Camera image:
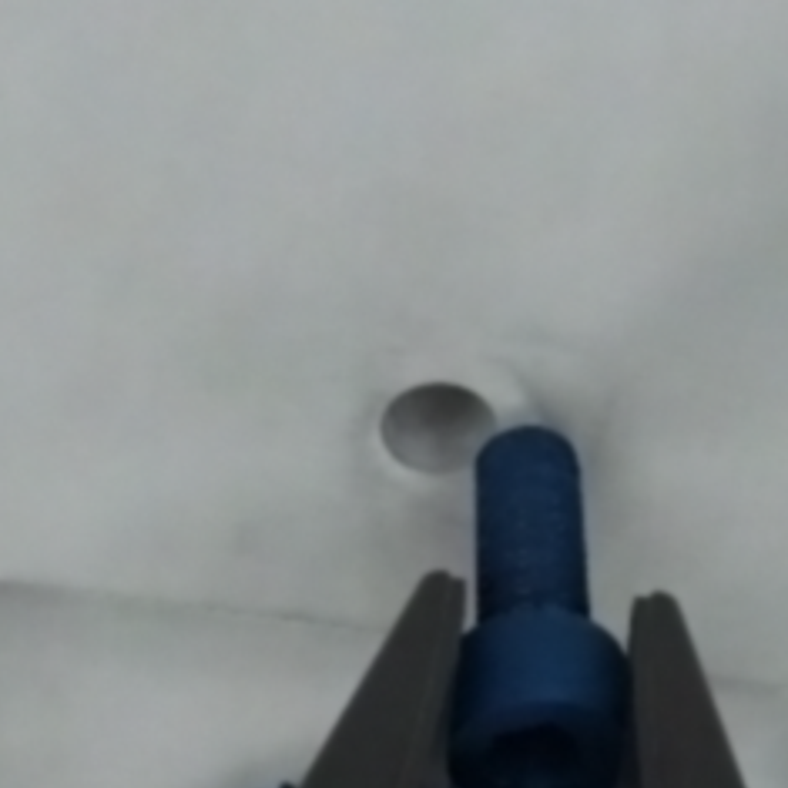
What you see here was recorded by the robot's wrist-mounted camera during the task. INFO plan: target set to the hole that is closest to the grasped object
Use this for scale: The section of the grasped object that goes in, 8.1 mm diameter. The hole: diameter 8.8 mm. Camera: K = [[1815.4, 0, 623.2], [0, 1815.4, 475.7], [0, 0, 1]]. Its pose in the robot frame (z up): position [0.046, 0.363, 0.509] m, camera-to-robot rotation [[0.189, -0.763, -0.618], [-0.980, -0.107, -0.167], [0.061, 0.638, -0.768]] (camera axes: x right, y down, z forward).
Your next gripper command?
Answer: Swing the grasped object's tail end 4° to the near side, pivoting on its leading end. Move the grasped object 0.67 cm left and 0.14 cm to the near side. Then guide it straight in.
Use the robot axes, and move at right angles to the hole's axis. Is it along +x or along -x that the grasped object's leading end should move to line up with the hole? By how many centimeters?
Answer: +x, 0.04 cm
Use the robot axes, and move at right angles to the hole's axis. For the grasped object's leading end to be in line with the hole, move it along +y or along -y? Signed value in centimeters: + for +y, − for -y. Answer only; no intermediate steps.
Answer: 0.69
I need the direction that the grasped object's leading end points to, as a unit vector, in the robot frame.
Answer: [0.07, 0.02, -1.00]
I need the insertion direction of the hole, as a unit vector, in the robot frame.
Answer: [0.00, 0.00, -1.00]
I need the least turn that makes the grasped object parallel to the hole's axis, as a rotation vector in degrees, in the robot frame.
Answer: [-1, 4, 0]
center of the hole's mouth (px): (439, 431)
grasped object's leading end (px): (527, 465)
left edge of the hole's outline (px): (381, 431)
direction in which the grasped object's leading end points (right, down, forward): [-0.07, -0.69, 0.72]
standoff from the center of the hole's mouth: 0.24 cm
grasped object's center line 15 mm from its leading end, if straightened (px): (531, 599)
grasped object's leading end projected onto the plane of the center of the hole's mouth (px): (526, 445)
